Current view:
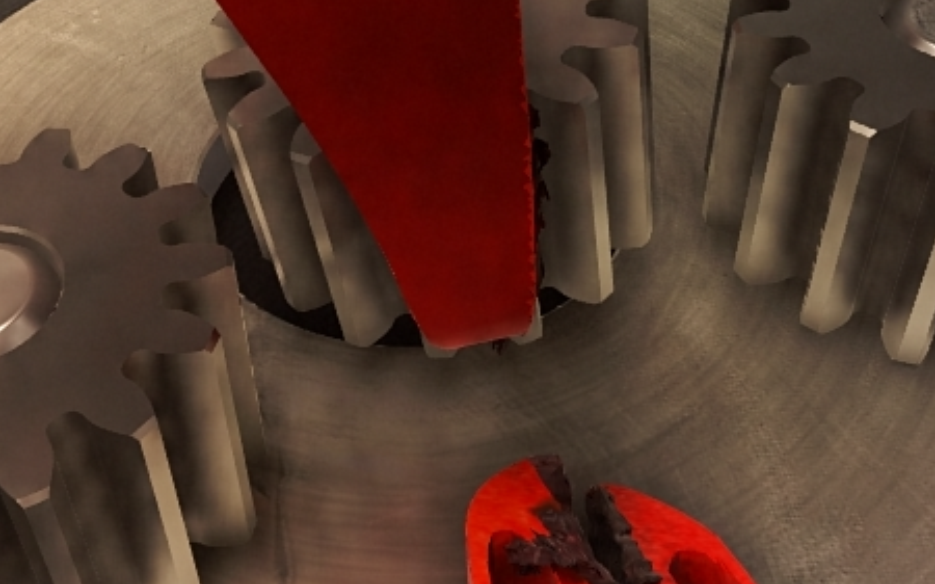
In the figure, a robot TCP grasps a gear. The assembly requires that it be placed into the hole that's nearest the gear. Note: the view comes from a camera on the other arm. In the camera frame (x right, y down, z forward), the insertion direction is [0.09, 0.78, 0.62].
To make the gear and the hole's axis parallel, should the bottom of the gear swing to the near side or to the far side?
Near side

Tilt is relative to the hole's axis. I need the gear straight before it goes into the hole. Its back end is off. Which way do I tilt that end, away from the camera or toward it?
Away from the camera.

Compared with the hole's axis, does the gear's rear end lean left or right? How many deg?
7 degrees left

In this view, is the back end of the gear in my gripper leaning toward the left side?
Yes

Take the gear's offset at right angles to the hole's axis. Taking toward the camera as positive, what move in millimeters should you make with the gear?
-9.2 mm

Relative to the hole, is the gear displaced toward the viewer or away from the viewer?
Toward the viewer
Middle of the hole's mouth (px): (408, 176)
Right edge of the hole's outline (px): (630, 170)
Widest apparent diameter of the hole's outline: 438 px
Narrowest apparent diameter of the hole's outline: 294 px
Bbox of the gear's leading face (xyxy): [263, 78, 654, 360]
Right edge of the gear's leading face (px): (654, 179)
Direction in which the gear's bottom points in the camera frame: [0.21, 0.75, 0.63]
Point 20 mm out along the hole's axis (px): (401, 35)
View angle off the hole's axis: 48 degrees
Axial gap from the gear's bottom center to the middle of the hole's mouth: 4.3 mm
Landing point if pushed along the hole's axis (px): (452, 230)
